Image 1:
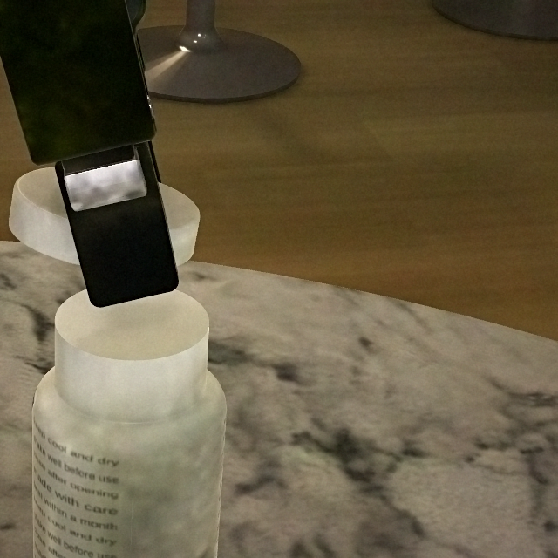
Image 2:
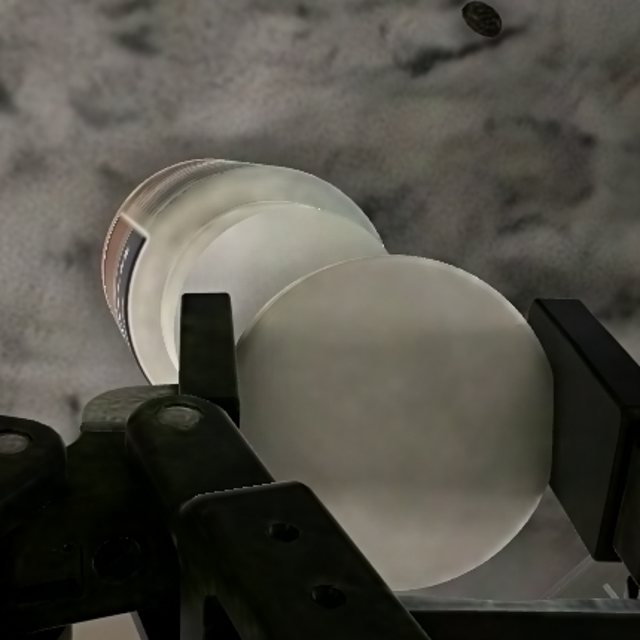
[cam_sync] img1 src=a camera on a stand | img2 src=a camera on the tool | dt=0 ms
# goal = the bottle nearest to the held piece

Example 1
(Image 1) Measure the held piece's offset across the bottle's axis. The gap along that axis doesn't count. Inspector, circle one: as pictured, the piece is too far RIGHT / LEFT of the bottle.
Left

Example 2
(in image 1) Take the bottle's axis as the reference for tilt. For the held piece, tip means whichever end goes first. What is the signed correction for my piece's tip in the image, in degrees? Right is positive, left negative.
8°

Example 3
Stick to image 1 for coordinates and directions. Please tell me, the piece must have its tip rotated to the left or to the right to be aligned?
To the right.

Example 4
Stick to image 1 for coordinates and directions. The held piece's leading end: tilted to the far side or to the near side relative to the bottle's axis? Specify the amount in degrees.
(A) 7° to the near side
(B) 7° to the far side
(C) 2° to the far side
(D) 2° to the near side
A

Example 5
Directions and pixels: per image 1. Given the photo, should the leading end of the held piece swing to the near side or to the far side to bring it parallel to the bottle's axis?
Far side

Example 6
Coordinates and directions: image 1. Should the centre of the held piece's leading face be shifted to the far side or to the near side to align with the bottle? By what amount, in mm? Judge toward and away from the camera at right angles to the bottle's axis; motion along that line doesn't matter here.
Far side, 7 mm

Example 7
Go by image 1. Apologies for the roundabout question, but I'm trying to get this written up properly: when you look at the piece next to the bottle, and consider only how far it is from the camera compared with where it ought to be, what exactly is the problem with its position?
It's too close to the camera

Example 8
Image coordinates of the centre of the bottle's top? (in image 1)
(132, 319)

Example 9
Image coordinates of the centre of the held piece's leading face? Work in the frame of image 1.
(102, 236)

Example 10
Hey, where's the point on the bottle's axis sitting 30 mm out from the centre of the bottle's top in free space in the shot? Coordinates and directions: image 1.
(135, 217)

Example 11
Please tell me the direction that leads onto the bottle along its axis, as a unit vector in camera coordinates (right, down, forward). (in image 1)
[-0.07, 0.88, 0.47]

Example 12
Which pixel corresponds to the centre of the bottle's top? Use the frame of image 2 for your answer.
(293, 327)

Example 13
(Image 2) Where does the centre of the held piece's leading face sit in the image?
(377, 416)

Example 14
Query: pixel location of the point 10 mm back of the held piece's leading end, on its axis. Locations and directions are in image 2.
(391, 424)

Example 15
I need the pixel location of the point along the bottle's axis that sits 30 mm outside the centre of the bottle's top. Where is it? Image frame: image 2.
(341, 363)

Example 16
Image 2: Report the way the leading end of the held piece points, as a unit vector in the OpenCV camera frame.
[0.01, -0.03, 1.00]

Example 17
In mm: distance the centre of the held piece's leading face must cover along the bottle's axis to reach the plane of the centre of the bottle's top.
28 mm

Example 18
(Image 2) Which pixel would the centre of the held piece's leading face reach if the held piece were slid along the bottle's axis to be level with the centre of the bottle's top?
(327, 376)

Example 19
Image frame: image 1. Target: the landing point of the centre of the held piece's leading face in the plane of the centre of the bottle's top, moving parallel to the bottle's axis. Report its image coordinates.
(100, 331)
